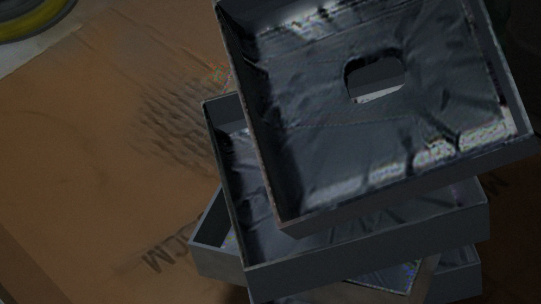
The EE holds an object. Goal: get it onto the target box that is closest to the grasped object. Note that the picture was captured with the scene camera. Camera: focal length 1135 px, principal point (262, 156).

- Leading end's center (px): (376, 82)
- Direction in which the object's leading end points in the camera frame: [0.33, 0.24, 0.91]
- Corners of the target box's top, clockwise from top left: (199, 100), (413, 40), (490, 203), (243, 272)
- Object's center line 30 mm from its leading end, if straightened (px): (371, 40)
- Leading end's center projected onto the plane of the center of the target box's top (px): (384, 139)
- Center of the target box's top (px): (334, 148)
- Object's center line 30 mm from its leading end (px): (362, 64)
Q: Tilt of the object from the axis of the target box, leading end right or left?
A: Right
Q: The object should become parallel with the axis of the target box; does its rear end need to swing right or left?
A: Right
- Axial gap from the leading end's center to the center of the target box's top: 44 mm
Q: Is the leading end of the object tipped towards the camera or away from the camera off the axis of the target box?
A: Away
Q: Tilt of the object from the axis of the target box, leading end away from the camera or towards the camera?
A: Away
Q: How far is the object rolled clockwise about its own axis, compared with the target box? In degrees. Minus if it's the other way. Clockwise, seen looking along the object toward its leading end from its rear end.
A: 3
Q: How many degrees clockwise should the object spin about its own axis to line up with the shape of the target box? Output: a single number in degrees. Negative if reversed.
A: -3
